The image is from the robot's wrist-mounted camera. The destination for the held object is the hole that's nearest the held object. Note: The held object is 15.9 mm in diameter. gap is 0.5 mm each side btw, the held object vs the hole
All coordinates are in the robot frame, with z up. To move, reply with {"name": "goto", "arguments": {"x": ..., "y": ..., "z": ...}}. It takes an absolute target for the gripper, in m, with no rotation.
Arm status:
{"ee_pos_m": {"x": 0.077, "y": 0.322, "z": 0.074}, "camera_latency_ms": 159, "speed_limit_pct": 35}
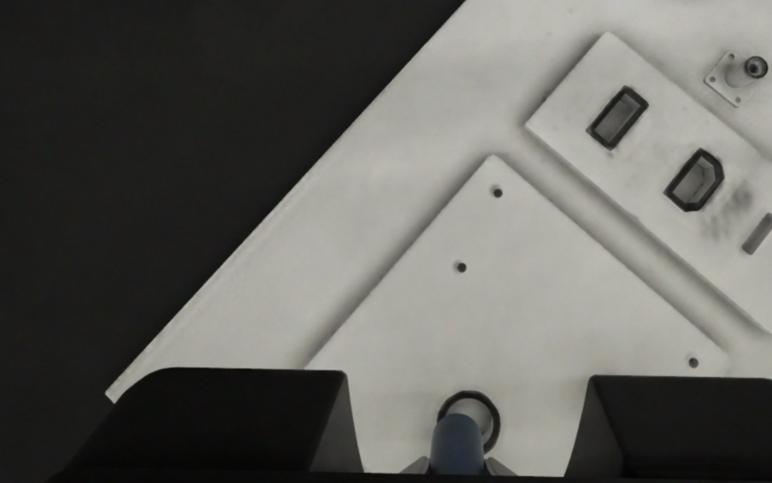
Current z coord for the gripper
0.074 m
